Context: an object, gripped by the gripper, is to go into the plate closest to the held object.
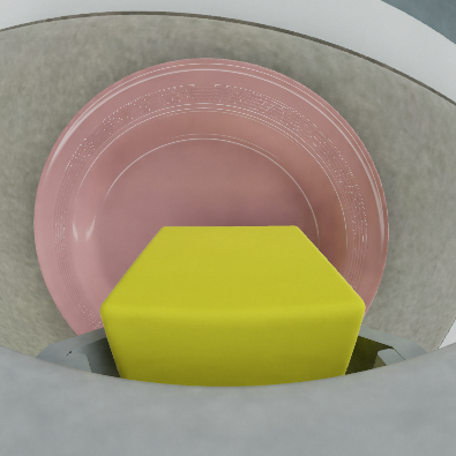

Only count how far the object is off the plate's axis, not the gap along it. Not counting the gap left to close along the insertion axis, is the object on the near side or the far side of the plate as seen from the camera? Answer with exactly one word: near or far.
far

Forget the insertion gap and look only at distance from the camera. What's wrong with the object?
Too far from the camera.

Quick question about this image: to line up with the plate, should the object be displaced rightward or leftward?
It should be displaced leftward.

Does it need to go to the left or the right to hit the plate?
left

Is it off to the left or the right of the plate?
right
